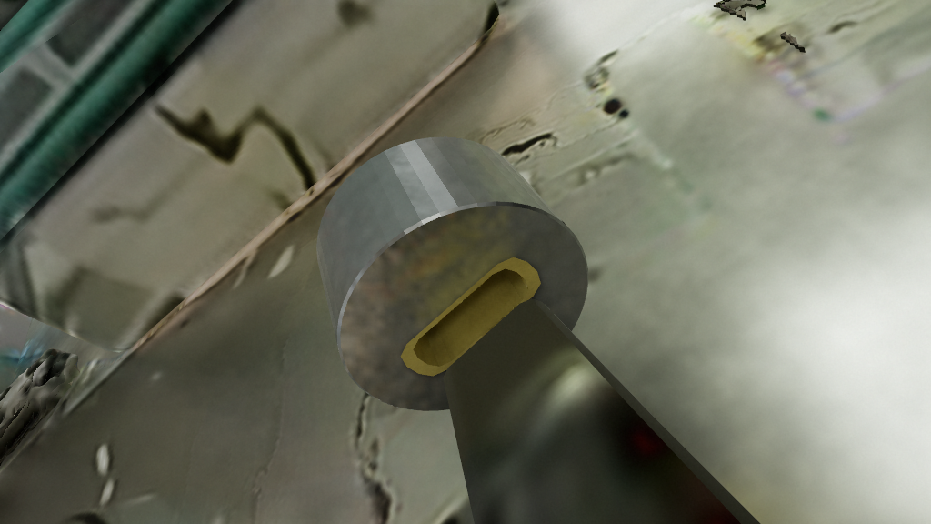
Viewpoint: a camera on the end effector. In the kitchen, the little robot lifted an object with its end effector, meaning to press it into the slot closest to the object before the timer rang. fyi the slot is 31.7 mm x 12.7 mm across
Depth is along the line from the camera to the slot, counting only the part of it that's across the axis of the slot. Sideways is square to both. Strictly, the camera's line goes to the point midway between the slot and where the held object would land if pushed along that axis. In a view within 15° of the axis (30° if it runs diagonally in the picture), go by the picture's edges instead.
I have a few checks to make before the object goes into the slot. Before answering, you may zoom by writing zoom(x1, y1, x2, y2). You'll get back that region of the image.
zoom(300, 74, 750, 524)
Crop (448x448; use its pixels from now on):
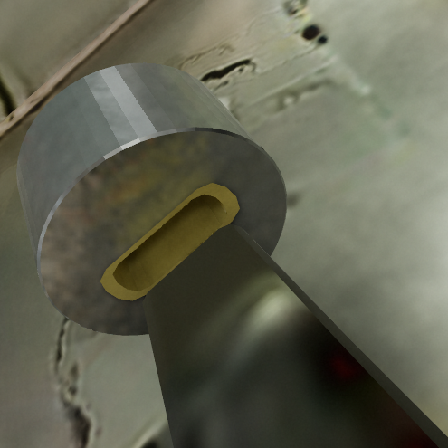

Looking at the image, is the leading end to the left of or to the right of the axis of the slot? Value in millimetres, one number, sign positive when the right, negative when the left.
+2.3

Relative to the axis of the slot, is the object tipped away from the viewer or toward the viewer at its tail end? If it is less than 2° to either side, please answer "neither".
Toward

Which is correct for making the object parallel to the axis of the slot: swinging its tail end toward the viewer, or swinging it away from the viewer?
Away

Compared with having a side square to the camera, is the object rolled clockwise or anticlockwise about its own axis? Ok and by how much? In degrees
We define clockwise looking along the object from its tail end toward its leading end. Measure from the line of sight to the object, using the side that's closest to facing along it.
Anticlockwise, 17.6°

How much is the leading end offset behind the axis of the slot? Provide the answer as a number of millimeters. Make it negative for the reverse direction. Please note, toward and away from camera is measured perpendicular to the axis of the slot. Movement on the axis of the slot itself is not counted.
-3.6

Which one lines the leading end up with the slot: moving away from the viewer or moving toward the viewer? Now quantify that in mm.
Away, 3.6 mm

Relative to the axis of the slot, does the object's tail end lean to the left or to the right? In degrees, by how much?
Left, 0.9°
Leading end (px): (197, 273)
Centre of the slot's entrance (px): (170, 244)
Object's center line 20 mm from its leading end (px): (230, 335)
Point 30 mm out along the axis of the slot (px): (220, 339)
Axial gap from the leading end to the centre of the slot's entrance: 15.0 mm
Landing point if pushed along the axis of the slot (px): (173, 230)
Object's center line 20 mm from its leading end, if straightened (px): (236, 344)
